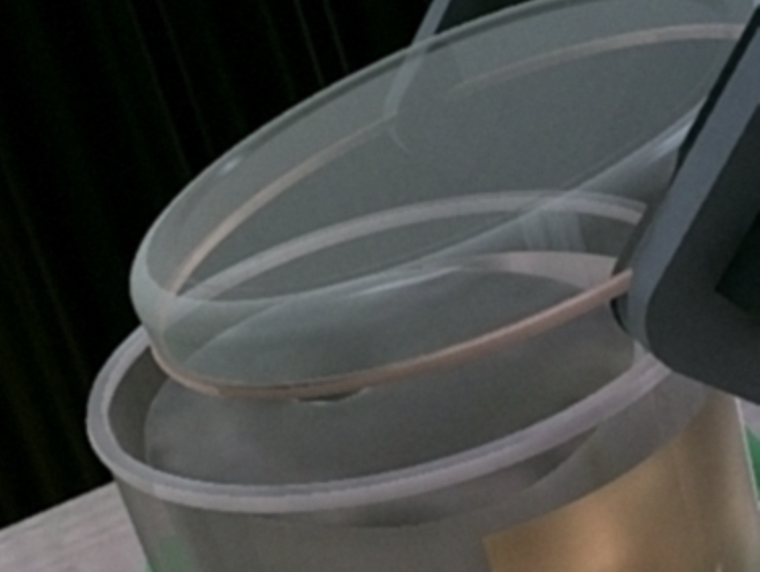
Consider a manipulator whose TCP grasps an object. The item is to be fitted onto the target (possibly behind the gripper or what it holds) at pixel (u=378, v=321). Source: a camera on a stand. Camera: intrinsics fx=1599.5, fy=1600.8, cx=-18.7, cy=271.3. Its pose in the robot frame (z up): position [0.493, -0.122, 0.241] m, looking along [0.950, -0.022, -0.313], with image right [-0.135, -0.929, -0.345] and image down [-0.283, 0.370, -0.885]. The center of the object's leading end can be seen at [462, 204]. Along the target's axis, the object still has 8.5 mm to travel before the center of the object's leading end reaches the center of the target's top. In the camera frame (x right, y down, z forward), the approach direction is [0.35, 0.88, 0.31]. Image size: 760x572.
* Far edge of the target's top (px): [355, 213]
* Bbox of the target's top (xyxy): [82, 185, 715, 497]
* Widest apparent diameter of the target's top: 653 px
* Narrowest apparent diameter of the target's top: 268 px
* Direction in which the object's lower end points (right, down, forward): [0.47, 0.84, 0.26]
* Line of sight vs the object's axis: 69°
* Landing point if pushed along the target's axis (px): [484, 286]
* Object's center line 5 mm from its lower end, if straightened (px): [448, 155]
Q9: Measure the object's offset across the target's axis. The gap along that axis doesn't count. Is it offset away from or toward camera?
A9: Away
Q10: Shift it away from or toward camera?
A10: Toward
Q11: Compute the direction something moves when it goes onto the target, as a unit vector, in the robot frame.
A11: [0.00, 0.00, -1.00]
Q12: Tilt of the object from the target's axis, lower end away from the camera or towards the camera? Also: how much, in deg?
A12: Towards, 1°
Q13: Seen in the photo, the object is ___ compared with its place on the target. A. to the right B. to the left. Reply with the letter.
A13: A
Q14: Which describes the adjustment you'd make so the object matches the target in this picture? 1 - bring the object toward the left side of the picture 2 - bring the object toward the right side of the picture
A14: 1
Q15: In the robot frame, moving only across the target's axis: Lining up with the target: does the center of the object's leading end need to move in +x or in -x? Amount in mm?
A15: +x, 1.4 mm
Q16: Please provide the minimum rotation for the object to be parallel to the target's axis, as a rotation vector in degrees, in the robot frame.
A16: [8, -3, 0]
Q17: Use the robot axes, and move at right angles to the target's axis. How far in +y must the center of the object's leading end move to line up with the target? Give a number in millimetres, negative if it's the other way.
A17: 10.3
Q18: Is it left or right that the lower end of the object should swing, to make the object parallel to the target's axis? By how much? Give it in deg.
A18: Left, 8°
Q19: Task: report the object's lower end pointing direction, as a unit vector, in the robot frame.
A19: [-0.05, -0.13, -0.99]
